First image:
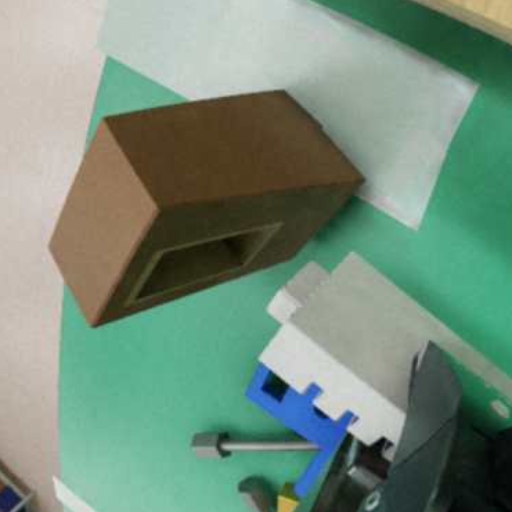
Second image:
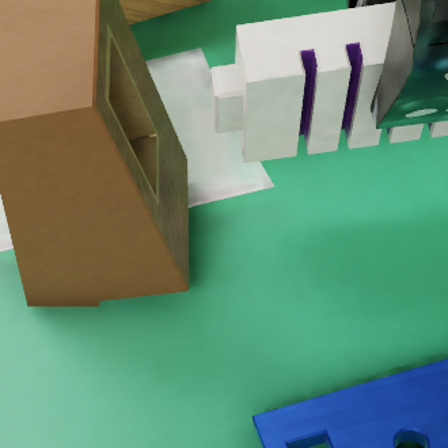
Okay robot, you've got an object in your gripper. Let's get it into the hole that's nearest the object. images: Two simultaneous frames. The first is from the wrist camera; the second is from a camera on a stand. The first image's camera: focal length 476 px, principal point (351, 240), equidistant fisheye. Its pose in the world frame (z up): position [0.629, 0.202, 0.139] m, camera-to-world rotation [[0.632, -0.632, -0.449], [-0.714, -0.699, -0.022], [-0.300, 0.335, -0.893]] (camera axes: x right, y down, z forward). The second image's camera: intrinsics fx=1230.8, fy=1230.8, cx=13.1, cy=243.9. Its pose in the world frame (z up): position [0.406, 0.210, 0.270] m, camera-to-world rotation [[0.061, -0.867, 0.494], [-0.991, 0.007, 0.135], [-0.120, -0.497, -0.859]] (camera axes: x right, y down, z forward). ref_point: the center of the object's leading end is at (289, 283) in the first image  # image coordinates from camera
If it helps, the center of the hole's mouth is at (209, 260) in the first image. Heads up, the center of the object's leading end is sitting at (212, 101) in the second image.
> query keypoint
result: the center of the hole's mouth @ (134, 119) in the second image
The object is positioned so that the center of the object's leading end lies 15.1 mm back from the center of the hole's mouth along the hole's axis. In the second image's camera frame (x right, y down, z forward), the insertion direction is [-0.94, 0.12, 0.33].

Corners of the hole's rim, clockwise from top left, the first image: (163, 252), (276, 225), (242, 265), (133, 301)
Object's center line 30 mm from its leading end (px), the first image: (393, 368)
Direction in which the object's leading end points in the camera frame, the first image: [-0.78, -0.63, 0.06]
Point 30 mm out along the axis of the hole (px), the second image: (277, 96)
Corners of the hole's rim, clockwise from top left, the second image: (110, 35), (156, 134), (156, 196), (108, 100)
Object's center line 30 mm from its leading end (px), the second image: (354, 81)
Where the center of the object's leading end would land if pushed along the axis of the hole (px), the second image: (145, 112)
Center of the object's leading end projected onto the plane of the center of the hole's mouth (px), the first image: (250, 233)
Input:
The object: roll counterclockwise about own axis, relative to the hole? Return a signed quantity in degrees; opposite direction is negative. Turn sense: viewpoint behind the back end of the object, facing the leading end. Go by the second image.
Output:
5.3
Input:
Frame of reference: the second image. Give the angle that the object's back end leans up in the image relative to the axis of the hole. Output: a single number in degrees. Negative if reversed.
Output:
-1.1
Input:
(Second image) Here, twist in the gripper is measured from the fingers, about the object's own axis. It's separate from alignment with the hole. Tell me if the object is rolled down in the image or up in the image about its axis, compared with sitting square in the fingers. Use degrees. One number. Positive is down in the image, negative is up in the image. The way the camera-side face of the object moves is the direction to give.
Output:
8.0
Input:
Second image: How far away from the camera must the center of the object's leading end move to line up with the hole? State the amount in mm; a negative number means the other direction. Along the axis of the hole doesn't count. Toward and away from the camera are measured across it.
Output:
-11
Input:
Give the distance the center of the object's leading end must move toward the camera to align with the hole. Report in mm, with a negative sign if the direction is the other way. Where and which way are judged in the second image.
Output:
11
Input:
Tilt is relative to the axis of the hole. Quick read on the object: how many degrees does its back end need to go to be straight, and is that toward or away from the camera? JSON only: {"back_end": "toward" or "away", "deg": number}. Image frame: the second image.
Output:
{"back_end": "toward", "deg": 13.4}
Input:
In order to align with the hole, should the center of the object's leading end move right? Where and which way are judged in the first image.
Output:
No
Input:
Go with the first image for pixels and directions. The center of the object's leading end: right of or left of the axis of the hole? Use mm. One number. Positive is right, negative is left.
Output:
11
